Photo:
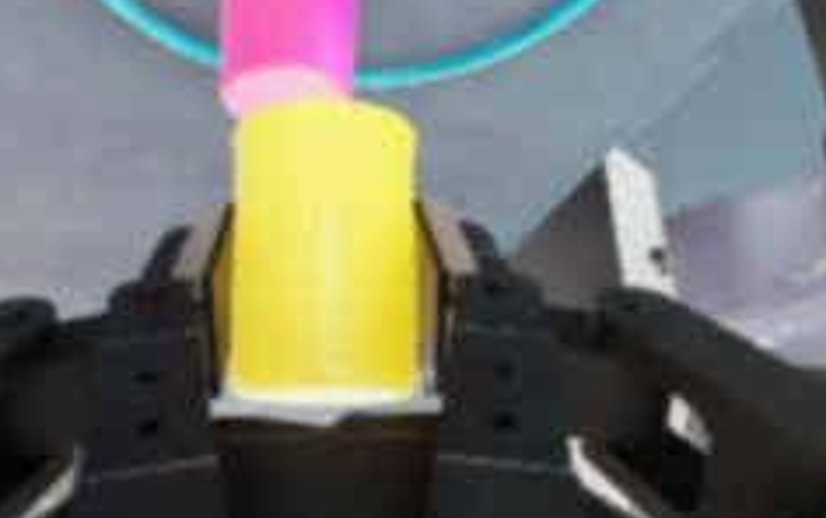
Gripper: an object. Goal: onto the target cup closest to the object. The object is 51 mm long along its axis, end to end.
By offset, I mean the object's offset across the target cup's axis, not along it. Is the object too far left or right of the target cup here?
right

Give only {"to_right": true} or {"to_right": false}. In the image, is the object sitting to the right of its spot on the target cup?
{"to_right": true}

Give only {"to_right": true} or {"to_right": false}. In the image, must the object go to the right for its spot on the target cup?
{"to_right": false}

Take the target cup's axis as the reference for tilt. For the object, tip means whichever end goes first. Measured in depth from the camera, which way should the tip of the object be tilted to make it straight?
Away from the camera

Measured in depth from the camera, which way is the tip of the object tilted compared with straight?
Toward the camera

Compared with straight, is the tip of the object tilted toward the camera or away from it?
The tip is tilted 4° toward the camera.
